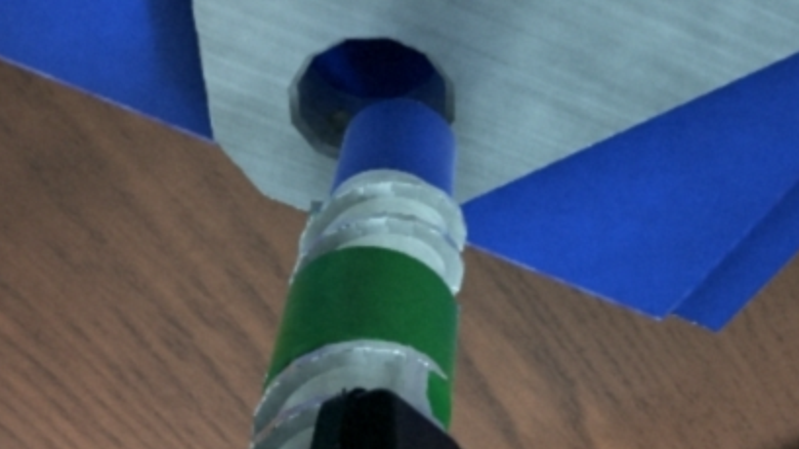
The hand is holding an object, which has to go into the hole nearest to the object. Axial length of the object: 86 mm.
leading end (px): [401, 137]
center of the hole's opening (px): [371, 104]
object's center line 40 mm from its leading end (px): [370, 320]
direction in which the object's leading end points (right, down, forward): [0.08, -0.52, 0.85]
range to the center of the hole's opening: 18.4 cm
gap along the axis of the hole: 2.8 mm
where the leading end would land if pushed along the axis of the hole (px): [402, 125]
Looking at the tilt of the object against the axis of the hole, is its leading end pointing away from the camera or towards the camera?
away
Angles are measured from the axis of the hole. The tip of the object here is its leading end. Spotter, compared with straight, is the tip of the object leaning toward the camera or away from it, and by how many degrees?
Away from the camera, 7°
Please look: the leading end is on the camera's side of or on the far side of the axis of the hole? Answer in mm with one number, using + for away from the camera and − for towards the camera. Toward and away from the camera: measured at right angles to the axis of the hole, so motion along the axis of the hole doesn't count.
3.6
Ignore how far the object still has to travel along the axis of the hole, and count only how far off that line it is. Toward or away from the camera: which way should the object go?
Toward the camera
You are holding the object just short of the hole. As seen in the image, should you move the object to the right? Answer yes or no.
No
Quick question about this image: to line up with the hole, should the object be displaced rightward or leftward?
It should be displaced leftward.
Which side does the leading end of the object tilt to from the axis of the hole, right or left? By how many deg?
right, 5°
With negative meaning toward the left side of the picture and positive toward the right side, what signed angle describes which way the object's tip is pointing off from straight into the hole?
+5°
